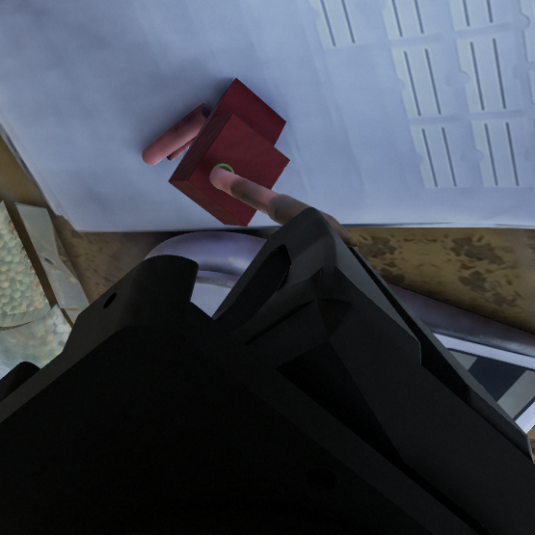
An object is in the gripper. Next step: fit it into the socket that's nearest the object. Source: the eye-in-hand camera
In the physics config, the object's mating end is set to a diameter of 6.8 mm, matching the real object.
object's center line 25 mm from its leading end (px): (235, 185)
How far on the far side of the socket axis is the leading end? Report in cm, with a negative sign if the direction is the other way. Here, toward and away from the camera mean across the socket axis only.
-0.3
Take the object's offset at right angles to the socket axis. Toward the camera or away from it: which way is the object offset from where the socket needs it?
Toward
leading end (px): (217, 176)
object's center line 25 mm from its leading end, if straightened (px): (244, 174)
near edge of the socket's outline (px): (212, 177)
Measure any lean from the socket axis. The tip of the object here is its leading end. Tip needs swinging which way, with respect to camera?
Toward the camera.
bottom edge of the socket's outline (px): (223, 187)
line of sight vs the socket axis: 22.0°
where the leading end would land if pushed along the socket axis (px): (214, 176)
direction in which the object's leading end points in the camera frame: [-0.19, -0.20, 0.96]
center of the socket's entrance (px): (222, 176)
